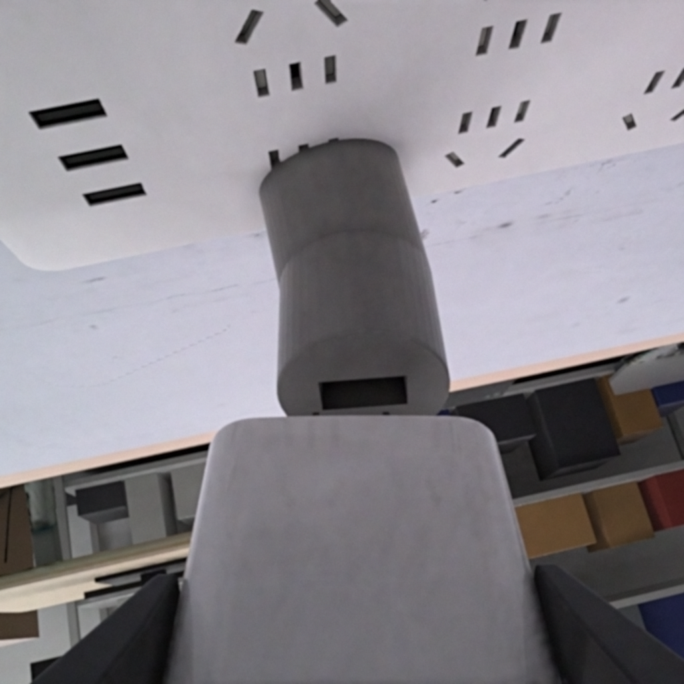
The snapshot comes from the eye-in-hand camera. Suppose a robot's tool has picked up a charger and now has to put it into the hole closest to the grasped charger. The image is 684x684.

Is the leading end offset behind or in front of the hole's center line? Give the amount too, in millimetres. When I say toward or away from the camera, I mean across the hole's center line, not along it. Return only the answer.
3.2 mm behind

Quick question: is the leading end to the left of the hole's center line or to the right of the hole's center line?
left

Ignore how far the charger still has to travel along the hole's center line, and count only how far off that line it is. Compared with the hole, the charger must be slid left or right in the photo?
Right

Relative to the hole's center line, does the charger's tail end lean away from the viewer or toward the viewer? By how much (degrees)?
13° toward

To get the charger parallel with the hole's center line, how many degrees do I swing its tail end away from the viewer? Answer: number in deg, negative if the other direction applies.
13

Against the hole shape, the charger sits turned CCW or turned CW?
CW

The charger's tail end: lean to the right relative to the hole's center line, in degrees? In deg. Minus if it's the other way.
-1

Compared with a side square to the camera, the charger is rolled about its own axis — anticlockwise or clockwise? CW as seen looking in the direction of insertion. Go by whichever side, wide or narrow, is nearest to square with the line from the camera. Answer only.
clockwise

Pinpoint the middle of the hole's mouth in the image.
[363, 393]

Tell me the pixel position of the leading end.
[350, 418]

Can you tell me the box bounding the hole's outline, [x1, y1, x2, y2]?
[317, 375, 407, 410]

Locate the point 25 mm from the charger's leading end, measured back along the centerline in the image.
[353, 514]

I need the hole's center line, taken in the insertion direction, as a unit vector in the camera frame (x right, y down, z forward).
[-0.03, -0.72, 0.69]

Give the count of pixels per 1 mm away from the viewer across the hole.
3.4

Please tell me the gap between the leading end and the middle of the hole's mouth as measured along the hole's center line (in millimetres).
3.3

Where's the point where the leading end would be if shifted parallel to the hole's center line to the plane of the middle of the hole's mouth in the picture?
[350, 404]

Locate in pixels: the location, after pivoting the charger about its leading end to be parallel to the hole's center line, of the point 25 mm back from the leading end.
[357, 535]

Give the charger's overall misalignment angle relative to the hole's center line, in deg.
13
